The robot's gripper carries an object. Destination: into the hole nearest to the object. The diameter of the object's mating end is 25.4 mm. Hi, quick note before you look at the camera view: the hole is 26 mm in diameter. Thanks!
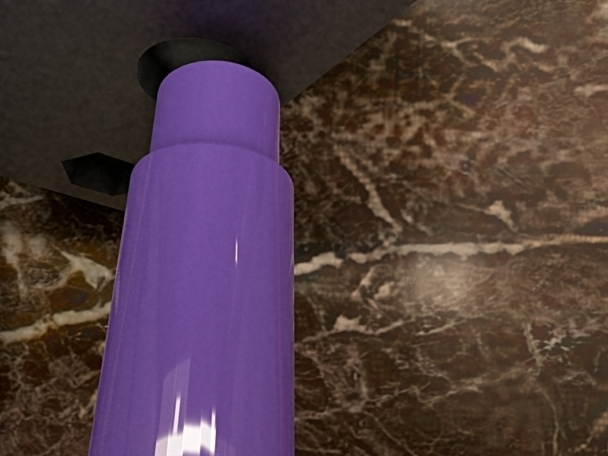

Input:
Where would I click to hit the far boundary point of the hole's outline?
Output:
(195, 114)

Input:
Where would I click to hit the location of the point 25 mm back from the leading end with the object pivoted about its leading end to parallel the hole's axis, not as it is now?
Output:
(211, 206)

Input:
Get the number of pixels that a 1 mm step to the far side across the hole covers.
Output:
2.9

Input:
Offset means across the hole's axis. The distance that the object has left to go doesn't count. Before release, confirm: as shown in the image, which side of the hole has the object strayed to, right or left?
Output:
Right

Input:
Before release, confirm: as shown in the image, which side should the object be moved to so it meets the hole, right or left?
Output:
Left

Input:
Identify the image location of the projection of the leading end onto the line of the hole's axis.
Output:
(194, 106)

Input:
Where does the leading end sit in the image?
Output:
(219, 98)

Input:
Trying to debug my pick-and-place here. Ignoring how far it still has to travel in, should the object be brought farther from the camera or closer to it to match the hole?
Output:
Farther

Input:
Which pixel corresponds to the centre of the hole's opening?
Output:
(196, 80)

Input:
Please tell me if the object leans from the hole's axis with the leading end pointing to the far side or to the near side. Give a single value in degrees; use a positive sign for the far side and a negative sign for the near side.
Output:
0

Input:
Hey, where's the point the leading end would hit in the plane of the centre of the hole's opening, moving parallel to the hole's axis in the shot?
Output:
(221, 72)
